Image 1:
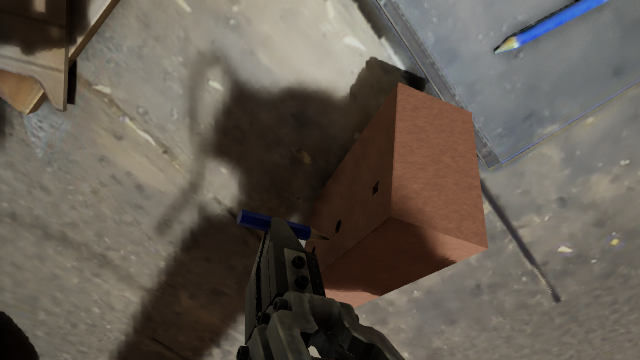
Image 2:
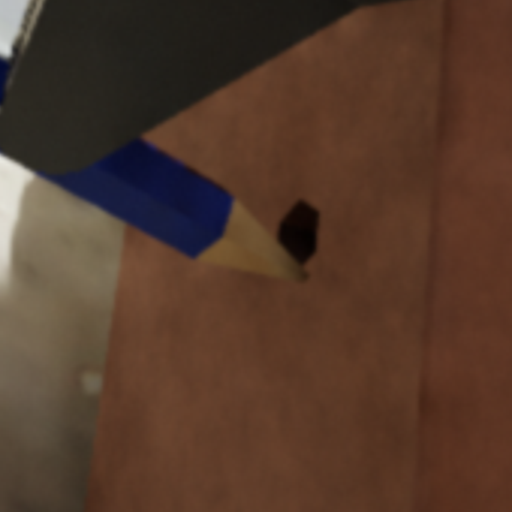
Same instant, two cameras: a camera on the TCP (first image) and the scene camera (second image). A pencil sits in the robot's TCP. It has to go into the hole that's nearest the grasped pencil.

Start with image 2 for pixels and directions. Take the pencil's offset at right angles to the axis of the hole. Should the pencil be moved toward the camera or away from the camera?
away from the camera
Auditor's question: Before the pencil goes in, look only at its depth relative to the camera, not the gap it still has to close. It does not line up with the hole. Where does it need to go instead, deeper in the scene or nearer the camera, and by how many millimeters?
Deeper in the scene, 7.3 mm
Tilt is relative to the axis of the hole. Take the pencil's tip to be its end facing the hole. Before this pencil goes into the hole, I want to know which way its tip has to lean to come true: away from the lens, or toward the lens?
Toward the lens
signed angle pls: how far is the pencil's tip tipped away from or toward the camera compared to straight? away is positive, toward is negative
+6°
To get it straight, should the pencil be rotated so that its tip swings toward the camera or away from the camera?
Toward the camera
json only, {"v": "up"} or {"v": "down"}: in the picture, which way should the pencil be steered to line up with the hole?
{"v": "up"}
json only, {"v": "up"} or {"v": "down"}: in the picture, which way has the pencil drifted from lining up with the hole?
{"v": "down"}
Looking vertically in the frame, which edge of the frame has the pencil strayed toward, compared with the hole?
The bottom edge
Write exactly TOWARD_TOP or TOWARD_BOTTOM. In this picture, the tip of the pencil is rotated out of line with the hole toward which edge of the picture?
TOWARD_BOTTOM
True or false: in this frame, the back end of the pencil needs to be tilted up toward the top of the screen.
False
